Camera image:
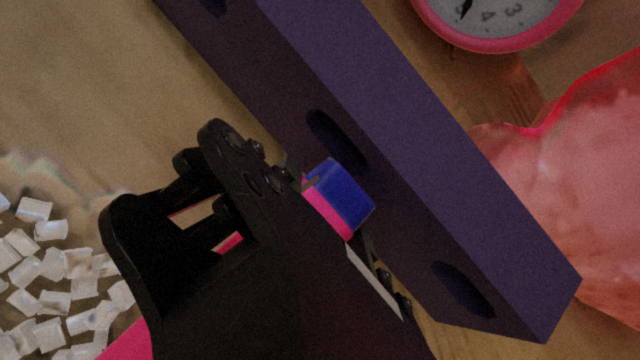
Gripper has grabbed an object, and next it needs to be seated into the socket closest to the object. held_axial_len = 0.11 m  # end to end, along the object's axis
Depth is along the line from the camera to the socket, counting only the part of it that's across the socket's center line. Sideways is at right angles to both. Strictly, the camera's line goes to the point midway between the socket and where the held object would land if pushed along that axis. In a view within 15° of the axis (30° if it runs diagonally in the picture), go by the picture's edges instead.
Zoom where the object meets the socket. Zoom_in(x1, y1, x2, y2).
zoom_in(270, 80, 480, 290)
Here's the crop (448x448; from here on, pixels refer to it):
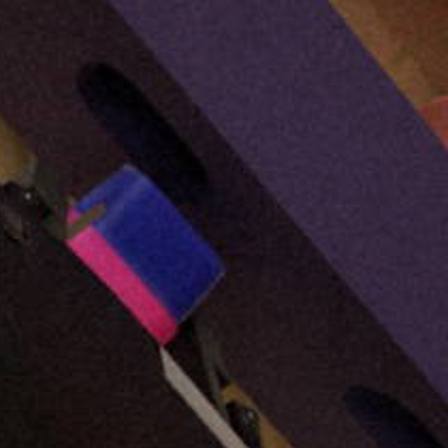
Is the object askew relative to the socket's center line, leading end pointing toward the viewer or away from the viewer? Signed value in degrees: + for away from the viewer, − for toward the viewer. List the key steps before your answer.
If it were straight, the object would be seen about 64° from end-on
It's seen about 79° from end-on
Its rear end leans 79 - 64 = 15° away from the viewer, so its leading end points toward the viewer
Answer: -15
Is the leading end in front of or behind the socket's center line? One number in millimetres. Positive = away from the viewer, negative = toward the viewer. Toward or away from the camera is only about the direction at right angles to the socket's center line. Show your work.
Leading end at (174, 219), socket at (143, 136)
Gap along the axis ≈ 6.3 mm
Pushed straight in, it lands at (199, 193)
Its miss has a component of 0.4 px away from the viewer
Scale that way ≈ 2.95 px/mm
Offset = 0.4 / 2.95 = 0.1 mm
Answer: 0.1
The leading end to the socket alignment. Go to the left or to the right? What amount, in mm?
Left, 12.8 mm
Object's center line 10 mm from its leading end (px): (128, 263)
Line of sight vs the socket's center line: 62°
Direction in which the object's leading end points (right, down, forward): [0.72, -0.68, 0.15]
